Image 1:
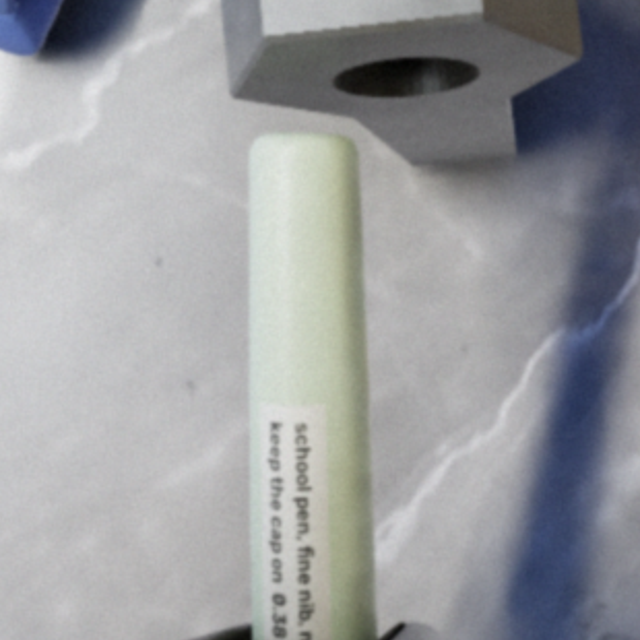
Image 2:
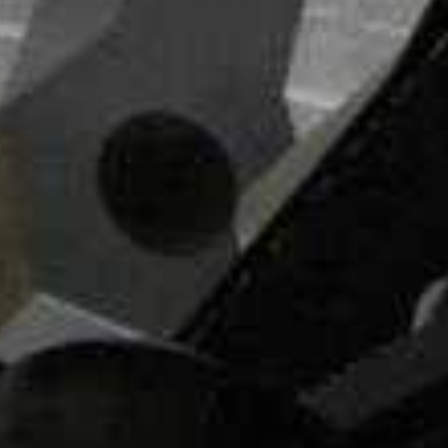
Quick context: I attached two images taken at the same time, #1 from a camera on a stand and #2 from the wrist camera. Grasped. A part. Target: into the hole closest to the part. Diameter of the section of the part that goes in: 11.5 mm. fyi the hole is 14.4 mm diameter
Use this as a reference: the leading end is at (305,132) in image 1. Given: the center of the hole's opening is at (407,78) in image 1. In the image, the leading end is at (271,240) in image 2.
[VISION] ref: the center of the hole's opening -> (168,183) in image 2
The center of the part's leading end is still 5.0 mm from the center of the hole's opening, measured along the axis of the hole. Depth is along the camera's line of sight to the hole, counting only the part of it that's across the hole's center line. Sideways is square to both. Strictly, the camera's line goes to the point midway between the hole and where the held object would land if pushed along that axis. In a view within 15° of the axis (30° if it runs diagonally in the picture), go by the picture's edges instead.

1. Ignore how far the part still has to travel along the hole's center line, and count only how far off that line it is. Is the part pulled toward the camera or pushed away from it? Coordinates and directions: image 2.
pushed
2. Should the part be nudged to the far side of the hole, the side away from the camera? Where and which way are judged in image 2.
No
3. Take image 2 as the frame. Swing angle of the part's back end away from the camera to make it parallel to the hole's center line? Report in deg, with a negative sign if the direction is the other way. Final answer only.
-11
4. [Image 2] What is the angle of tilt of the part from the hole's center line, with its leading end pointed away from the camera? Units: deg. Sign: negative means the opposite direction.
-11
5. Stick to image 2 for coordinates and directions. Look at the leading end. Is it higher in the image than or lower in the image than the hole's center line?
lower
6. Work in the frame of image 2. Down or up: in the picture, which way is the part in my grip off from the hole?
down
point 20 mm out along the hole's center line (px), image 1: (429,280)
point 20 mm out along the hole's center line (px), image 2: (259,92)
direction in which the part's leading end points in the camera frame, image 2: [-0.57, 0.61, 0.55]
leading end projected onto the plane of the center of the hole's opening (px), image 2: (247,260)
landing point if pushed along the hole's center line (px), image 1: (299,79)
